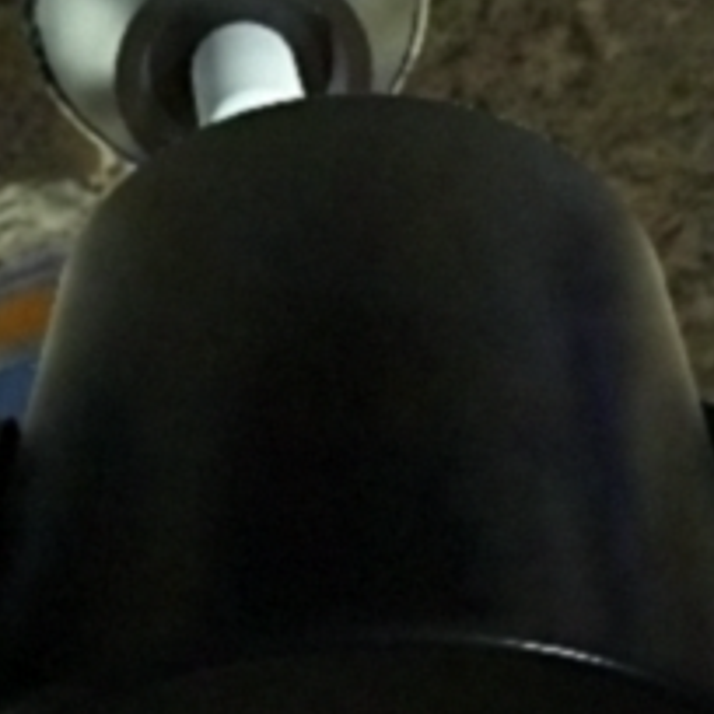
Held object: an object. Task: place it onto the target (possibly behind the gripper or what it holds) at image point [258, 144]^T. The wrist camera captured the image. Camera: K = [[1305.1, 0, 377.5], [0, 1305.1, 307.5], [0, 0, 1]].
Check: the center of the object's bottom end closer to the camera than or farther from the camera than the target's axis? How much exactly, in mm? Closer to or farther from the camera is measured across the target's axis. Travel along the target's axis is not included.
1 mm closer

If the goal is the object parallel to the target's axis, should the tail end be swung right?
Yes

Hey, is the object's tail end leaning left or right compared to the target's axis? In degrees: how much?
10 deg left

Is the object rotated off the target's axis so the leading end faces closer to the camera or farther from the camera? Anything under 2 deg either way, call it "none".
none

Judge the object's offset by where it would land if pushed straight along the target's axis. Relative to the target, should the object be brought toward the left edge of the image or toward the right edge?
It should be brought toward the left edge.

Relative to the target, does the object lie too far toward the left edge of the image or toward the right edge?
It lies too far toward the right edge.
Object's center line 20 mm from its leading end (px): [365, 537]
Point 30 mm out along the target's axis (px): [294, 317]
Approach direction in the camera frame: [-0.18, -0.62, 0.77]
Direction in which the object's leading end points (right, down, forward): [-0.02, -0.65, 0.76]
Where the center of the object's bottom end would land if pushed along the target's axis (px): [302, 125]
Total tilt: 10 deg
